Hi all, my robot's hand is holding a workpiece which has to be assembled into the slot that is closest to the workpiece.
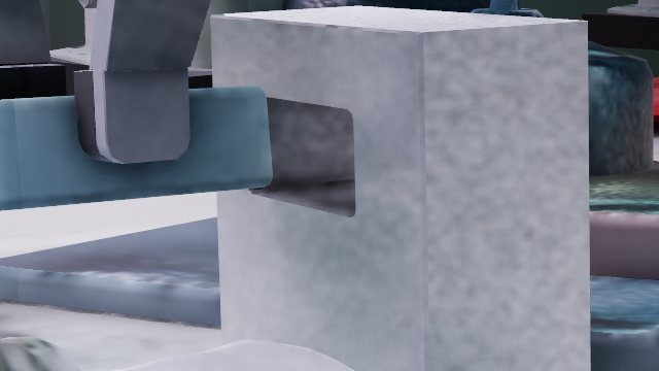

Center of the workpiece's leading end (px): [224, 139]
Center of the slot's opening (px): [297, 153]
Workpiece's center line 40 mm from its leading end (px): [54, 152]
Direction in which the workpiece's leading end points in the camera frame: [0.85, -0.08, 0.53]
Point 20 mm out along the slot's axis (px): [216, 161]
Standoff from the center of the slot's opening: 15.3 mm
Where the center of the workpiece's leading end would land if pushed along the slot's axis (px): [286, 133]
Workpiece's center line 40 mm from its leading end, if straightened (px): [53, 156]
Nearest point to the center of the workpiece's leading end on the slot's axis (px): [235, 159]
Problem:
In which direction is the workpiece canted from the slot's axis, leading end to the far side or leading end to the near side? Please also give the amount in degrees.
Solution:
Far side, 2°
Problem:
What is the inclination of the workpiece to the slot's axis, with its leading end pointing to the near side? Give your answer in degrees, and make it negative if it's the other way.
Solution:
-2
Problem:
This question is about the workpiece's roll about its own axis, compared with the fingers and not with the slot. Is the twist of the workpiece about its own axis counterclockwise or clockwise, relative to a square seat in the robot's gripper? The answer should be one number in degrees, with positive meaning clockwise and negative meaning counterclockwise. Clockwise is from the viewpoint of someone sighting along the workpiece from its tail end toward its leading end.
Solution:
-5
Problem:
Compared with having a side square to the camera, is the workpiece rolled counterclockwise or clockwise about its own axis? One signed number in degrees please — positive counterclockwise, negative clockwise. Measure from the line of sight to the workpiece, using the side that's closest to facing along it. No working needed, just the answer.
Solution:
0
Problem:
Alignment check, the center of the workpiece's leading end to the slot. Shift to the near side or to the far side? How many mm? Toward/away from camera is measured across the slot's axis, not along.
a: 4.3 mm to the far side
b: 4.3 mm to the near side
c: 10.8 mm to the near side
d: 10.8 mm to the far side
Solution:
b
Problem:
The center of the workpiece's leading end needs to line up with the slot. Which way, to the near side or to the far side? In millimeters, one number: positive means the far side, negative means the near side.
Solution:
-4.3
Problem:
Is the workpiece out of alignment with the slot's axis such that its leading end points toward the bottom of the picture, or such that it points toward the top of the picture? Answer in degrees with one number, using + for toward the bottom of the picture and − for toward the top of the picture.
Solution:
+1
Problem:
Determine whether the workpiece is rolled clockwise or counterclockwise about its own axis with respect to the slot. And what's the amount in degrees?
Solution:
Counterclockwise, 8°
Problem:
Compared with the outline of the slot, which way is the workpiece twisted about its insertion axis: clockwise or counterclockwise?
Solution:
It's twisted counterclockwise.
